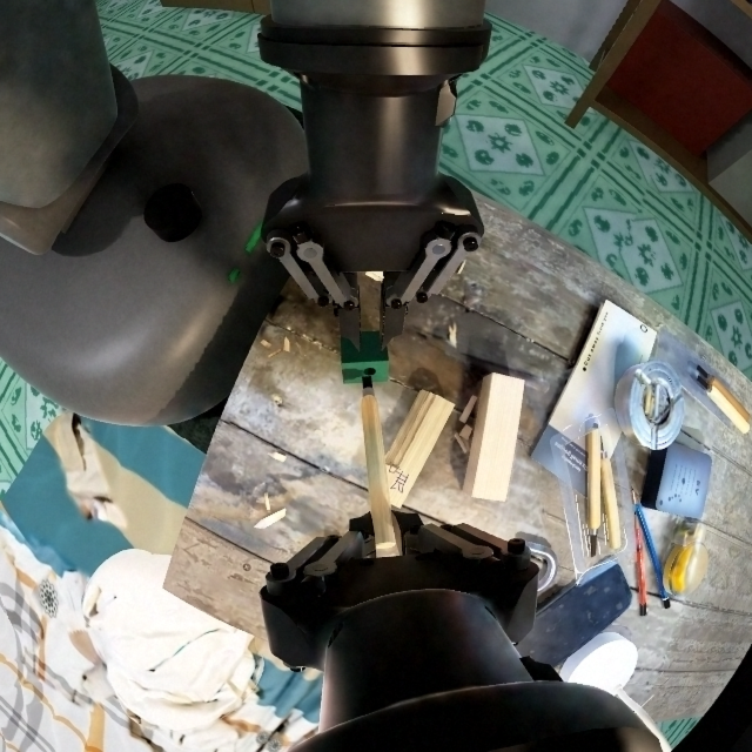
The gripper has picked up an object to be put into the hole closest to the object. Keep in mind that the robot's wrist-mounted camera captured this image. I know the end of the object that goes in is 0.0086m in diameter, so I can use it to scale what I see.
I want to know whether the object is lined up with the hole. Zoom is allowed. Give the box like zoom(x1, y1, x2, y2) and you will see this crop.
zoom(290, 330, 410, 450)
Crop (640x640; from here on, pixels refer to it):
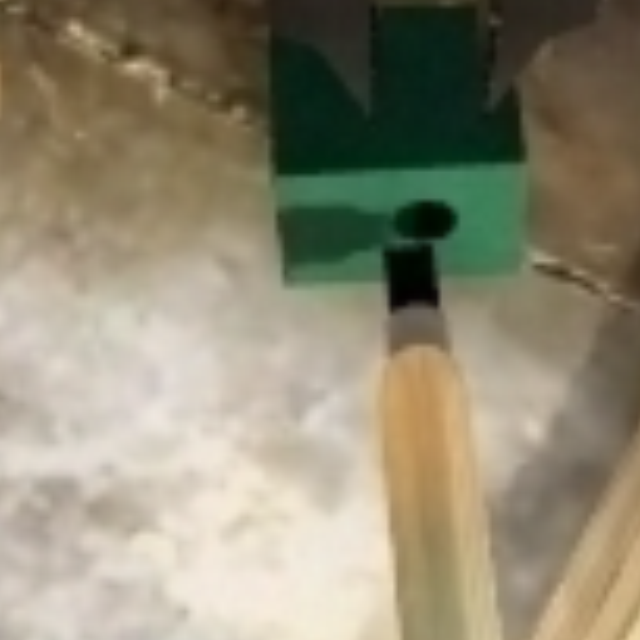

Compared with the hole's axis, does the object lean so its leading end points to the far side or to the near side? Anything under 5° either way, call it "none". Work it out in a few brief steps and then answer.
If it were straight, the object would be seen about 53° from end-on
It's seen about 51° from end-on
Its back end leans 53 - 51 = 2° to the near side, so its leading end points to the far side
Answer: none

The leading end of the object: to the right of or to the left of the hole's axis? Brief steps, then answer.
Leading end at (407, 245), hole at (424, 221)
Gap along the axis ≈ 3.9 mm
Pushed straight in, it lands at (406, 223)
Its miss has a component of 18.3 px left
Scale that way ≈ 7.12 px/mm
Offset = 18.3 / 7.12 = 2.6 mm
Answer: Left

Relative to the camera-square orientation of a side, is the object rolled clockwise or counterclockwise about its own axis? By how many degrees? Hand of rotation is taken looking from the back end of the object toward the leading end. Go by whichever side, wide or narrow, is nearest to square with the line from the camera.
Can't tell exactly from this view: probably between 33° clockwise and 7° counterclockwise. I'd look again from closer, or from another side.
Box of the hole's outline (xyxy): [391, 200, 457, 242]
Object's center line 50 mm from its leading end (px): (440, 554)
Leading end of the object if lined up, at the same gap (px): (426, 243)
